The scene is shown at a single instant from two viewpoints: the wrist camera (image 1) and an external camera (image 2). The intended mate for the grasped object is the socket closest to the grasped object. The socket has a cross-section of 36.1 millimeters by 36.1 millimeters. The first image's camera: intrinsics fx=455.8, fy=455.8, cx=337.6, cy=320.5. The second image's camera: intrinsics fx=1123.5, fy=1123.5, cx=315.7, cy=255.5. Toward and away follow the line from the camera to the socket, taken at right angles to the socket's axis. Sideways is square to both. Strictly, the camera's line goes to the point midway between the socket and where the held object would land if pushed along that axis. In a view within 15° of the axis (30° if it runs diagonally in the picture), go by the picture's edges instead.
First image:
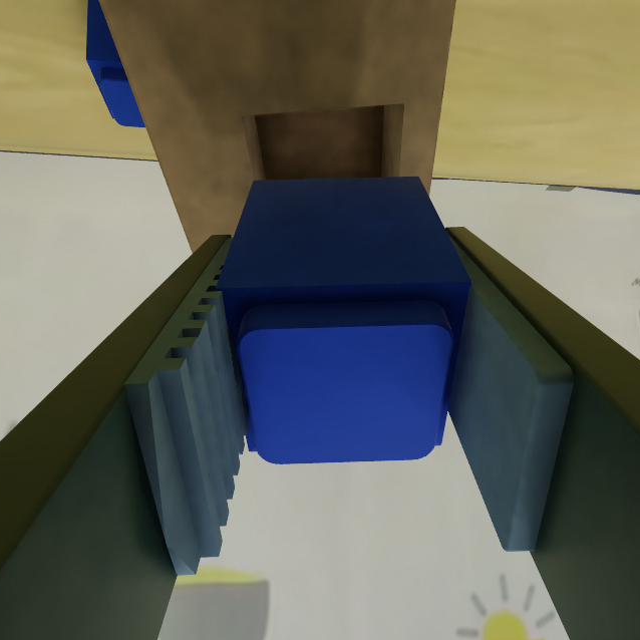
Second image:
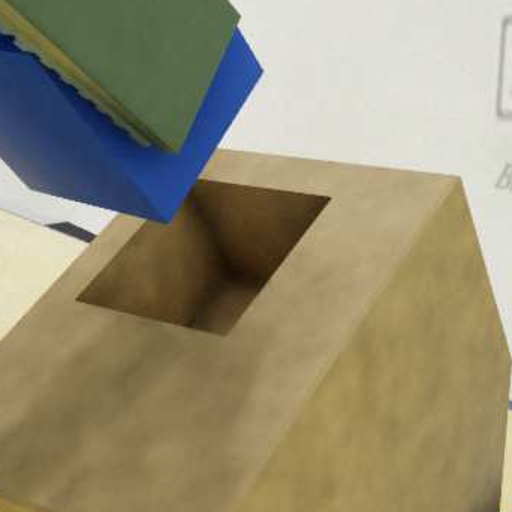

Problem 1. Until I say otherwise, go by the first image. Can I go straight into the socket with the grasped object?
Not yet. Swing the grasped object's back end 13.4° away from the viewer, pivoting on its leading end. Turn it 2.0° anticlockwise, as seen from its back end. Then guide it straight in.
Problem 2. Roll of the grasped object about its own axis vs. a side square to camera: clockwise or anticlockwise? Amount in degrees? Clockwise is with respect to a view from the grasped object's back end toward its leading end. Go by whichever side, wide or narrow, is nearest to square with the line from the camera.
2.1° clockwise
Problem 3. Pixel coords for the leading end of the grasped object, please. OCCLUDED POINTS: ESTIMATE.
[337, 252]
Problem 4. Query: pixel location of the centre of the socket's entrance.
[327, 181]
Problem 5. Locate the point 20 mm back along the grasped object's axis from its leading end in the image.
[340, 305]
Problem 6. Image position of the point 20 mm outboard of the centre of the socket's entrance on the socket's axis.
[334, 232]
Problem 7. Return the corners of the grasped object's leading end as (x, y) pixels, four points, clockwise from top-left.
[252, 179], [419, 175], [407, 311], [269, 315]
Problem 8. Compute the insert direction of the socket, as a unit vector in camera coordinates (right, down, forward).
[-0.09, -0.76, 0.65]
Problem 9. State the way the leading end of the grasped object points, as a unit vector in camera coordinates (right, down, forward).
[-0.03, -0.59, 0.80]
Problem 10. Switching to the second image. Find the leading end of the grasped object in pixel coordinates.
[145, 131]
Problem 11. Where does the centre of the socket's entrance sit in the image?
[203, 248]
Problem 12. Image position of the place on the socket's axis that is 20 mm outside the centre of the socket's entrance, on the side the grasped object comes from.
[161, 163]
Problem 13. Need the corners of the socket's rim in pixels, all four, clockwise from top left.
[185, 176], [332, 197], [225, 336], [73, 300]
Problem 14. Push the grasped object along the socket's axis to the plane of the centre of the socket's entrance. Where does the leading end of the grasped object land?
[202, 248]
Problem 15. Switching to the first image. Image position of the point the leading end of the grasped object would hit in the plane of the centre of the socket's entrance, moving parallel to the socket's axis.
[328, 181]
